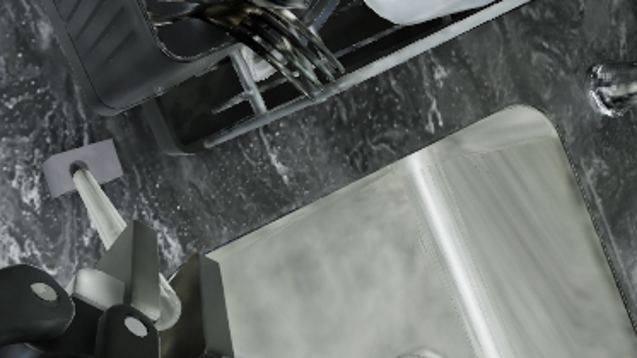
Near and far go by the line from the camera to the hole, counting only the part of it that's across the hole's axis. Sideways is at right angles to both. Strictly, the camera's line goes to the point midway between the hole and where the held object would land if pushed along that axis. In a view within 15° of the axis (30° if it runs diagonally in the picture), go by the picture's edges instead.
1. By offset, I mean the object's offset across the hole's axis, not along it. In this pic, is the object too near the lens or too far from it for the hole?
Too near
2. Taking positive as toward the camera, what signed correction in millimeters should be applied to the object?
-4.2 mm
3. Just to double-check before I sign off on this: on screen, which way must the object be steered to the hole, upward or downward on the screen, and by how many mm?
Upward, 4.9 mm
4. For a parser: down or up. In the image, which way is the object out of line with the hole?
down
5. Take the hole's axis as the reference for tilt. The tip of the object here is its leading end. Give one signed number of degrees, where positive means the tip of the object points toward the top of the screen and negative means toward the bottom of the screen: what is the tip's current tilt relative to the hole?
9
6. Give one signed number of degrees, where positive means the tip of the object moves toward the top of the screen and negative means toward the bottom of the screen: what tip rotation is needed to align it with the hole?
-9
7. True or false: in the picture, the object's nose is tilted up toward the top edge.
True
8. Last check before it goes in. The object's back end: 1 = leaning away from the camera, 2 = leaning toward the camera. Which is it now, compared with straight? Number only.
2
